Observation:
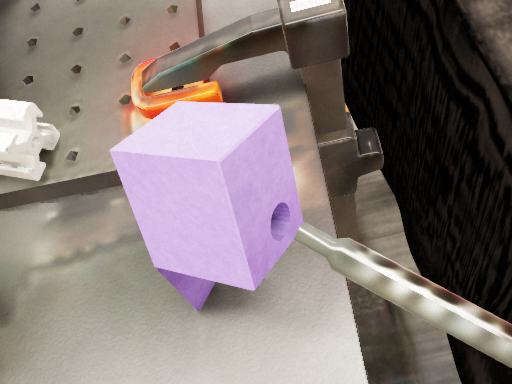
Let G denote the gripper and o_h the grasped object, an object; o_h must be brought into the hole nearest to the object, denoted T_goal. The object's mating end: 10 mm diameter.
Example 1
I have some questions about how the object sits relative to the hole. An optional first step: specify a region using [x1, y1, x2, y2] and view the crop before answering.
[190, 100, 410, 320]
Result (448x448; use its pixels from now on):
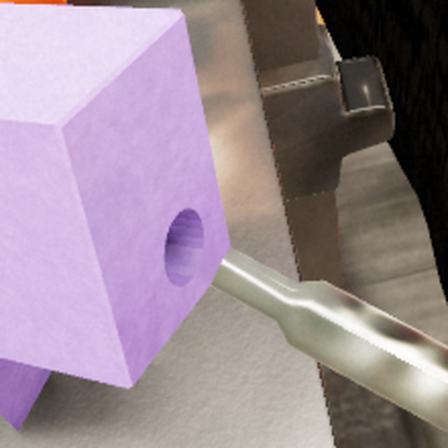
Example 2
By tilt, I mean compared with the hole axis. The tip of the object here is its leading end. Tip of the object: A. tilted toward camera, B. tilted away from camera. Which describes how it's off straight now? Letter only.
A
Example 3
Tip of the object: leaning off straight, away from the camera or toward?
Toward
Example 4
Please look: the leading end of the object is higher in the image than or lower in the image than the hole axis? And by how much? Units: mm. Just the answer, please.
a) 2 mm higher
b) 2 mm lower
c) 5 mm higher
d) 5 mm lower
b
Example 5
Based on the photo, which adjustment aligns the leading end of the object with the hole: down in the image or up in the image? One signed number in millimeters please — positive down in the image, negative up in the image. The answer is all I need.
-2
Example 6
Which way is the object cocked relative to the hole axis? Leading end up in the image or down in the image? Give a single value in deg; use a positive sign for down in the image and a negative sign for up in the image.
-19
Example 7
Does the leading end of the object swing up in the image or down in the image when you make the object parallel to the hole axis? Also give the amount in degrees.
19 degrees down
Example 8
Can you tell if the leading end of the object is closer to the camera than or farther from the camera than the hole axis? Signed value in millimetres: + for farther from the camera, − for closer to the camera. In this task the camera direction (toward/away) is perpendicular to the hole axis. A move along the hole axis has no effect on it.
-5
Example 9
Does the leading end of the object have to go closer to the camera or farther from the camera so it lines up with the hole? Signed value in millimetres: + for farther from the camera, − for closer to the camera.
5
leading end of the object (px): (221,267)
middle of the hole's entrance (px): (184,247)
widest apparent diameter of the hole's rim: 80 px
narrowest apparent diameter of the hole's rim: 39 px
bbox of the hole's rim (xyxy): [163, 208, 204, 287]
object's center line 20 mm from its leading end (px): (352,338)
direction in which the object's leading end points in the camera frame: [-0.86, -0.46, 0.22]
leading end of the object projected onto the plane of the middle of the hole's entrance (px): (165,257)
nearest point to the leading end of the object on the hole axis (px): (239,256)
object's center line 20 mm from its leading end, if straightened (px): (359,290)
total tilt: 27 degrees
